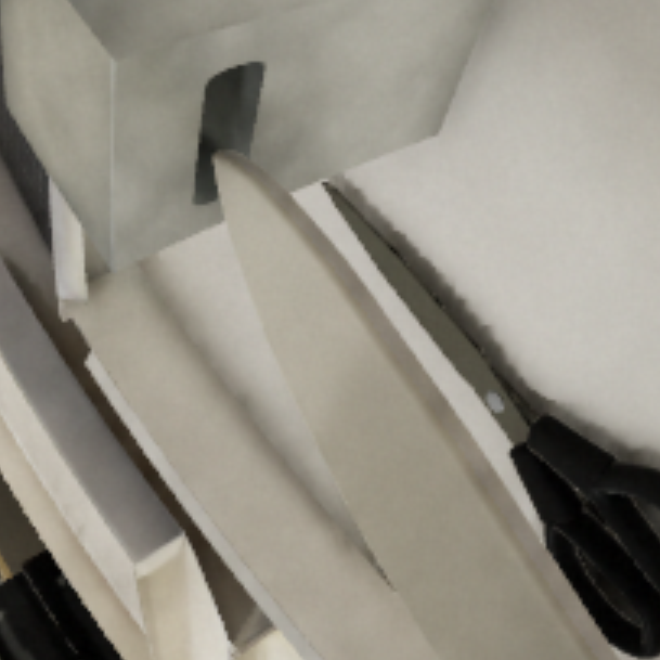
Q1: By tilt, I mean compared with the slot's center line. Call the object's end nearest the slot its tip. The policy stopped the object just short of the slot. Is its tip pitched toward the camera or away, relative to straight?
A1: Its tip is pitched away from the camera.

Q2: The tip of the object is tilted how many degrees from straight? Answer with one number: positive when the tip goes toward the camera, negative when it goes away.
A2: -2°

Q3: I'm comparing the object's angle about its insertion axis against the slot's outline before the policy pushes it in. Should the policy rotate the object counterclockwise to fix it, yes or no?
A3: Yes.

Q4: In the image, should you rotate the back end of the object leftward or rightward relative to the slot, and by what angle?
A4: Rightward, 10°

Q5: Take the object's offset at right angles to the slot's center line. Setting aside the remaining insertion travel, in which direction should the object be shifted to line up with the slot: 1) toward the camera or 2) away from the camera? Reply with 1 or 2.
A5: 1

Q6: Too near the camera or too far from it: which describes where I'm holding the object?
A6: Too far from it.

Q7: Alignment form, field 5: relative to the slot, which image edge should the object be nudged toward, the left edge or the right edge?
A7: Right edge

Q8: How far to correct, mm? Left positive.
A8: -1.8 mm
